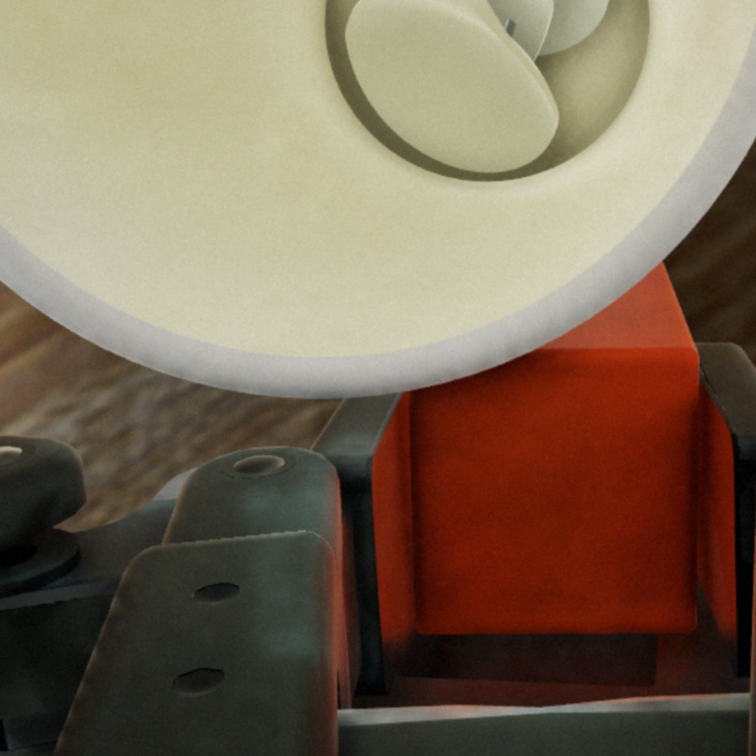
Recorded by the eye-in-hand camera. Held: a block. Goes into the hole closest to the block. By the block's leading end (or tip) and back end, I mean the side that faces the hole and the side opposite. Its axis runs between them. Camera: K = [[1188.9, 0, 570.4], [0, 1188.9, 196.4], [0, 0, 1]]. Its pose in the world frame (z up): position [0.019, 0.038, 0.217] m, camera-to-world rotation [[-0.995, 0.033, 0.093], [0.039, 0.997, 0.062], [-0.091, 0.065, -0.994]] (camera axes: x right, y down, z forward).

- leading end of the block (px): [558, 516]
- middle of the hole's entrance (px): [537, 565]
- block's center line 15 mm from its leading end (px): [557, 400]
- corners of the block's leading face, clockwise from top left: [465, 436], [656, 434], [697, 636], [413, 638]
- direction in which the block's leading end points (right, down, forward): [0.01, 0.99, 0.15]
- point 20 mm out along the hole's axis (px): [537, 405]
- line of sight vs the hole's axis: 69 degrees
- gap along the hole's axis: 5 mm
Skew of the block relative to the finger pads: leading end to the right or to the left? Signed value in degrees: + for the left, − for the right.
1
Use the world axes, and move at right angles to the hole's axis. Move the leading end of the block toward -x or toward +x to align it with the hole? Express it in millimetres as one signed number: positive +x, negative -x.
2
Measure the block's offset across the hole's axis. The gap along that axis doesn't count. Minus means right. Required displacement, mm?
3 mm
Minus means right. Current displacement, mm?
-3 mm
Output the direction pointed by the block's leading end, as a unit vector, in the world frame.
[0.04, 1.00, -0.08]
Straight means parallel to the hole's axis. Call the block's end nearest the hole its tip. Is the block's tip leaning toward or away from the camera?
It's leaning away from the camera.
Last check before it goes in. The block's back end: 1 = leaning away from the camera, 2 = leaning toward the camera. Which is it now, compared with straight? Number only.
2
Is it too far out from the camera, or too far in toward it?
Too far out from the camera, 2 mm.
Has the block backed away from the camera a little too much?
Yes
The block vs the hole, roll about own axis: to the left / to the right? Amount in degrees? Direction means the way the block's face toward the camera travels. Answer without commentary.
5 degrees right
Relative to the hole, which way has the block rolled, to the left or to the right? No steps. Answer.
right
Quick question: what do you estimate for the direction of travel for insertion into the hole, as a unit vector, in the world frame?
[0.04, 1.00, 0.00]
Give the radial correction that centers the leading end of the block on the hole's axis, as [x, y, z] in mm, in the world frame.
[2.3, -0.1, 2.4]
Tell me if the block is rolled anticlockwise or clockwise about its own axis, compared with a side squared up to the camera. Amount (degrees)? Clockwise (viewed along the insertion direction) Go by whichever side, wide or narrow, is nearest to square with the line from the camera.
1 degree clockwise
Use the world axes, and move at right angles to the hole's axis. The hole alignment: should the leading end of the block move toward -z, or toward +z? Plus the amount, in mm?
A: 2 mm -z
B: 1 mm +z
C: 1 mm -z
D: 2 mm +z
D
